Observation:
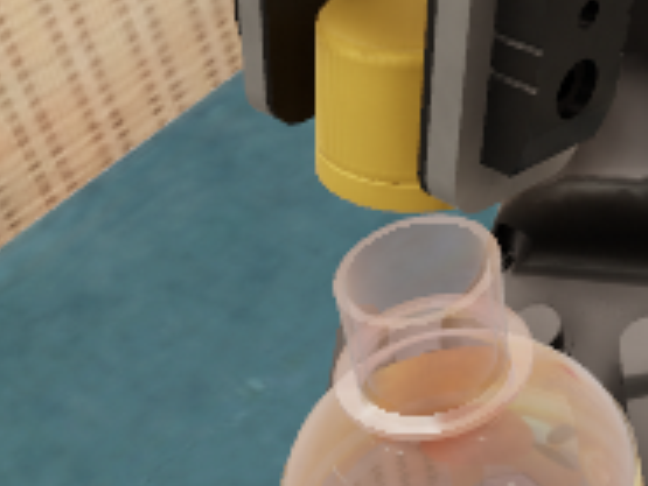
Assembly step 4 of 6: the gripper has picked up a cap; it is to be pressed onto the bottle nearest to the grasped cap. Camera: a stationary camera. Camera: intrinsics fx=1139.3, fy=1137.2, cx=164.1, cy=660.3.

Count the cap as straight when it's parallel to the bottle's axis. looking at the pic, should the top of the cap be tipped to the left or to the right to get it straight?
left
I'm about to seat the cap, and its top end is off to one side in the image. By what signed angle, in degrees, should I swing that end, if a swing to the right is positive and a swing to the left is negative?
-11°
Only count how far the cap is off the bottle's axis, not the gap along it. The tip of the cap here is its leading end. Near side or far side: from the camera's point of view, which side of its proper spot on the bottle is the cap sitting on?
Far side
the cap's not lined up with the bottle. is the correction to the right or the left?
to the left
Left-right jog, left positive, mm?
4 mm
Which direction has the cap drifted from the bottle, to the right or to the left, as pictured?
It has drifted to the right.
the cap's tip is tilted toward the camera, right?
yes
